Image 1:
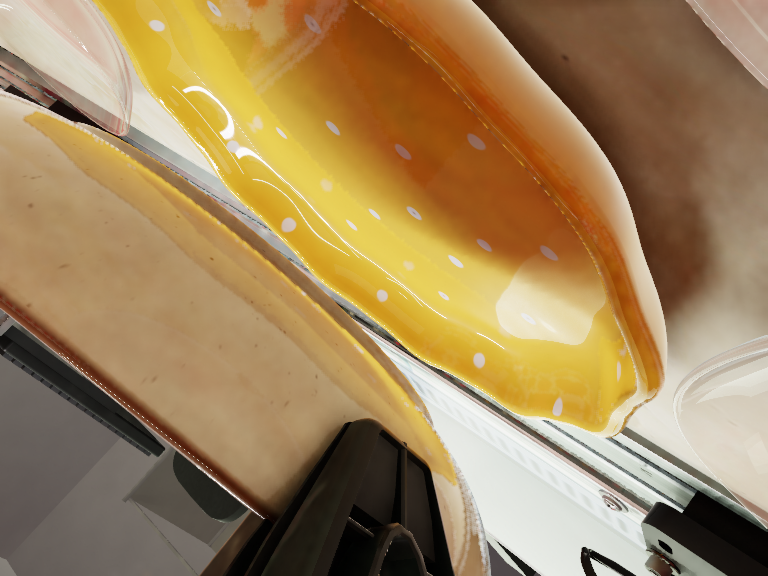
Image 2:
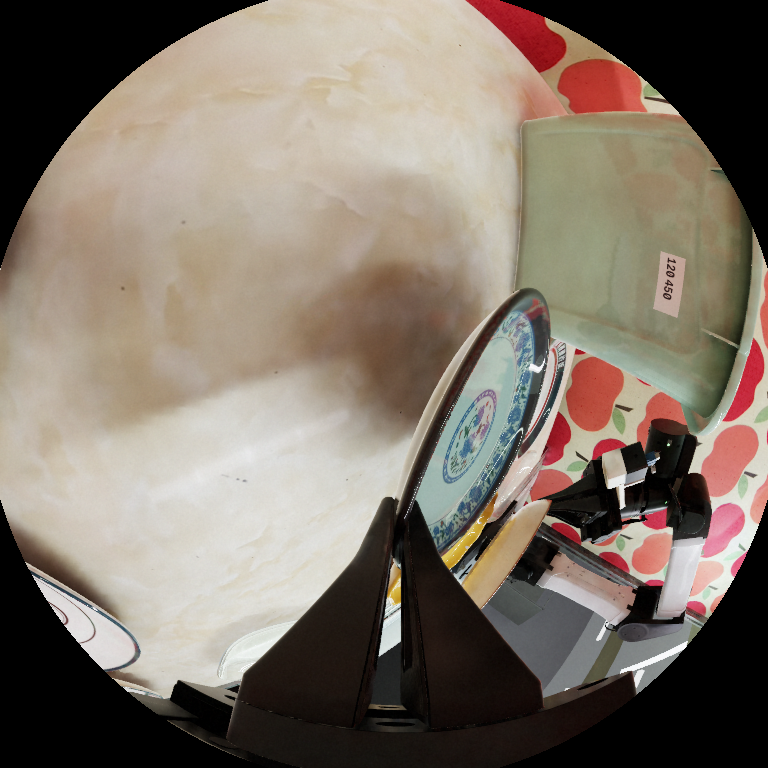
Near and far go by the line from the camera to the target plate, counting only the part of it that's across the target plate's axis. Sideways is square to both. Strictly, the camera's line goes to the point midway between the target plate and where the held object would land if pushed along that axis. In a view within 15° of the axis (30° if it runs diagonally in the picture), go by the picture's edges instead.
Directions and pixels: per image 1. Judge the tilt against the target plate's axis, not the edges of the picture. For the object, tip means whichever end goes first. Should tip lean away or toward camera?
toward
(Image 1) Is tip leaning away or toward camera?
away
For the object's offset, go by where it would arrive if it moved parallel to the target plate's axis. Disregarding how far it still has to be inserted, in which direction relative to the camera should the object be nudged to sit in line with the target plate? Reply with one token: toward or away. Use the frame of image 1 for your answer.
away
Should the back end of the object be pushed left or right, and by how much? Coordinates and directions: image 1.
Left, 2°
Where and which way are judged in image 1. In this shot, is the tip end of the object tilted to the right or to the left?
It's tilted to the left.
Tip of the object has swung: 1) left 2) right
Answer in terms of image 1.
1
